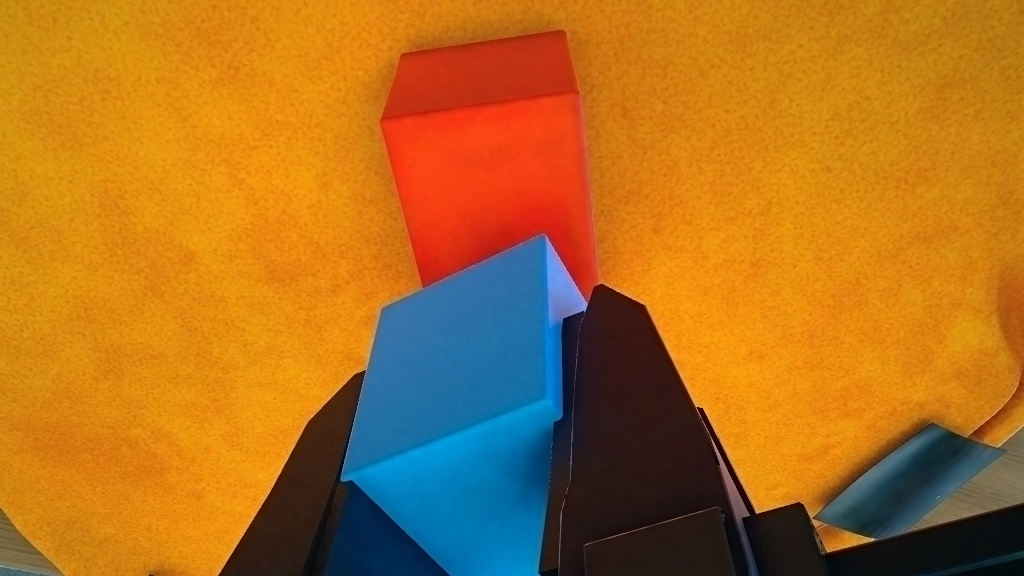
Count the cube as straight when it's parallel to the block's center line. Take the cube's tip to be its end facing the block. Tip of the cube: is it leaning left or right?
Right.

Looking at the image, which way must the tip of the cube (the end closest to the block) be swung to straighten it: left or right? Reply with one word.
left

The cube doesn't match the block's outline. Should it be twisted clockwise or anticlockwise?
clockwise

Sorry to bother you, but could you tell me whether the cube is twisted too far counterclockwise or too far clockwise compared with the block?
Counterclockwise

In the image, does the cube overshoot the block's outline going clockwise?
No.

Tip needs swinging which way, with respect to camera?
Away from the camera.

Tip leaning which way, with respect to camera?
Toward the camera.

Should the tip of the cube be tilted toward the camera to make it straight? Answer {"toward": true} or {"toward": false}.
{"toward": false}
